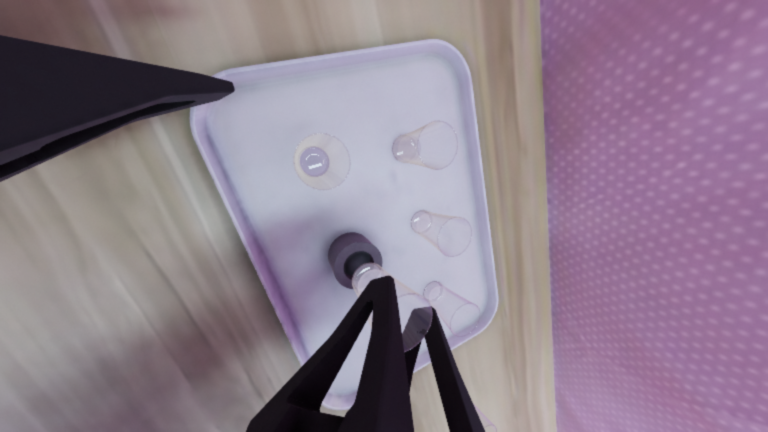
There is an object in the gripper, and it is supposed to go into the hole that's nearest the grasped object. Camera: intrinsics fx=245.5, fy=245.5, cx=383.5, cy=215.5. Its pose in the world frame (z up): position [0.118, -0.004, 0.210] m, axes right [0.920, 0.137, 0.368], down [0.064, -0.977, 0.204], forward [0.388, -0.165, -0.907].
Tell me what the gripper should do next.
Tilt the object's rear end 2° left, pivoting on its leading end. Shift the object 1.6 mm right and 2.7 mm down in the image. Then guide it straight in.
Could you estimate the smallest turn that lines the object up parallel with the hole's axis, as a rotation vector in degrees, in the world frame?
[0, -2, 0]
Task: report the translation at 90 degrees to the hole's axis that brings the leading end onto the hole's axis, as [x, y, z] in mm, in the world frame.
[2.0, -2.4, 0.0]
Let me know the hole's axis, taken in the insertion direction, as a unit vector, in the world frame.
[0.00, 0.00, -1.00]
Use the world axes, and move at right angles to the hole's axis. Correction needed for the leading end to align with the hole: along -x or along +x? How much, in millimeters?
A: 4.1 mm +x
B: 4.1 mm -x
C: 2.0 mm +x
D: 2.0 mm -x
C
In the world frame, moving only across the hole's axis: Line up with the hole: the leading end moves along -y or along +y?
-y
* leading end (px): (367, 277)
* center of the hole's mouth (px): (359, 266)
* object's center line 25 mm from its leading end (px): (381, 295)
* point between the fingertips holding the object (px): (403, 294)
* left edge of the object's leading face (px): (351, 281)
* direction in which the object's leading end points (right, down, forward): [-0.40, -0.20, 0.89]
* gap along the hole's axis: 26.9 mm
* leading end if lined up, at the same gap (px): (369, 281)
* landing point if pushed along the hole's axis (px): (357, 263)
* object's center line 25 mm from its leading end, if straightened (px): (380, 295)
